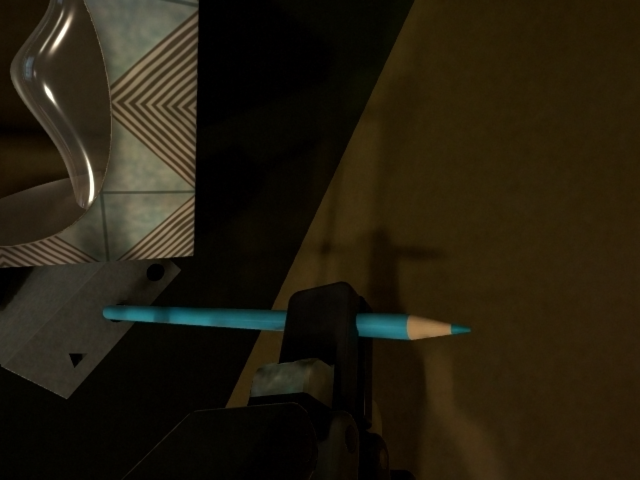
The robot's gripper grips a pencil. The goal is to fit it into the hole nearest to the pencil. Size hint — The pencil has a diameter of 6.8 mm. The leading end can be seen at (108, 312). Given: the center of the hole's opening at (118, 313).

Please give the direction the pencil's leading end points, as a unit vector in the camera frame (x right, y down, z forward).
[-0.82, 0.08, 0.57]
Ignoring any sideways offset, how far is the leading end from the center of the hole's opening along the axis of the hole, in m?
0.002 m
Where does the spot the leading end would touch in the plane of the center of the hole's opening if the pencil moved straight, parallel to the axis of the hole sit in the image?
(107, 310)
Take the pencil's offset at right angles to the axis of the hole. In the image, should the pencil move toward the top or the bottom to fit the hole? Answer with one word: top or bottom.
bottom
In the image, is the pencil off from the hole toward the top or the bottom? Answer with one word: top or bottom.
top
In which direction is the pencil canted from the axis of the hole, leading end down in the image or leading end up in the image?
Down
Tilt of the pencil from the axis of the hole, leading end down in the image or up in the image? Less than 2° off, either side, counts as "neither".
Down
